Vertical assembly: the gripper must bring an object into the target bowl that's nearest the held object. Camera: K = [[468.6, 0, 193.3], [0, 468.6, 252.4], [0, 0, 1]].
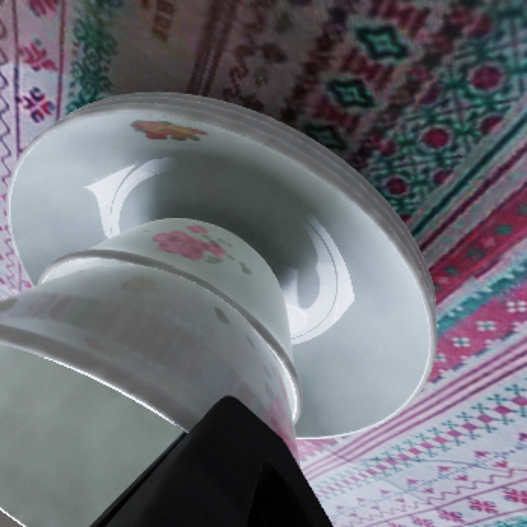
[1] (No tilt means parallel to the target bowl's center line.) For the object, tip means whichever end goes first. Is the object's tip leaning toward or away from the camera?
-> It's leaning away from the camera.
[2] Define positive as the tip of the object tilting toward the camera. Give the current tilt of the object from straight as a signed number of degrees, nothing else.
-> -5
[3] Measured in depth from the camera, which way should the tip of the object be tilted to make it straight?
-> Toward the camera
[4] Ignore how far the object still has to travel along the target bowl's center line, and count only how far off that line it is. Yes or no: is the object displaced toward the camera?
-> Yes
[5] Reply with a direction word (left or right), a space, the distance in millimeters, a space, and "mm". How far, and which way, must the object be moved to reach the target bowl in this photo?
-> left 1.0 mm
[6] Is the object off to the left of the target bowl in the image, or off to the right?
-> It's off to the right.
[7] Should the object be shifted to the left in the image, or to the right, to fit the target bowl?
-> It should be shifted to the left.
